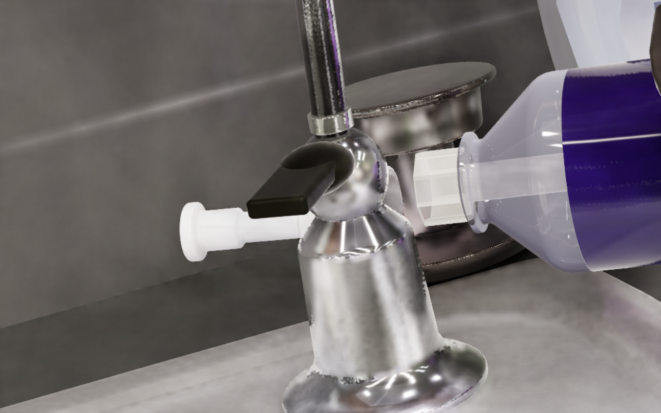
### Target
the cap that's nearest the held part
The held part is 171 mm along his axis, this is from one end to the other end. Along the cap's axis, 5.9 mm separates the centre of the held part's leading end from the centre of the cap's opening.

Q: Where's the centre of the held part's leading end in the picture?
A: (423, 188)
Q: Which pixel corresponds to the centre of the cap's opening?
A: (392, 216)
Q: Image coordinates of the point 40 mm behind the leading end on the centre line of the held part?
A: (589, 170)
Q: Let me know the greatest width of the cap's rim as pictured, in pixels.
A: 85 px
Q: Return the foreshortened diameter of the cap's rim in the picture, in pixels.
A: 20 px
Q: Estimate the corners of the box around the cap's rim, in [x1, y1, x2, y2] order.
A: [382, 174, 403, 258]
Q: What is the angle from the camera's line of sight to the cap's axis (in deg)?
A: 76°
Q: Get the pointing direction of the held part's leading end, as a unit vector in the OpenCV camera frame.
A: [-0.95, 0.11, 0.28]
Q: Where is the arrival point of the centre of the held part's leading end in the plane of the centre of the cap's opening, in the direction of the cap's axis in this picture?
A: (399, 190)
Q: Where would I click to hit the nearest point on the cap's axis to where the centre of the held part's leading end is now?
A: (417, 214)
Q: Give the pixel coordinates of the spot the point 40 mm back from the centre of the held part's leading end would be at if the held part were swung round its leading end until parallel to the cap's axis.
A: (590, 177)
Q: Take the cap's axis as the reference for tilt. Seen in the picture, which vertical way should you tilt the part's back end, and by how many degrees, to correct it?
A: Down, 3°
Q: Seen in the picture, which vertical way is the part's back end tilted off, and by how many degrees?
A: Up, 3°
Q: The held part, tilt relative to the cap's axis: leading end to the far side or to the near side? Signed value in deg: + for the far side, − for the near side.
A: 1
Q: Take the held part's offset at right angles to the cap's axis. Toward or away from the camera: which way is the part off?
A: Away from the camera
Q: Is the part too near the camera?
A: No
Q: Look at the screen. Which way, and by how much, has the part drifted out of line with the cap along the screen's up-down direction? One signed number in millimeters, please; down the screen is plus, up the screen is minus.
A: -6 mm
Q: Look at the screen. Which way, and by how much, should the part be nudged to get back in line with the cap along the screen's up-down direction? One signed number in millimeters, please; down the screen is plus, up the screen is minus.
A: +6 mm
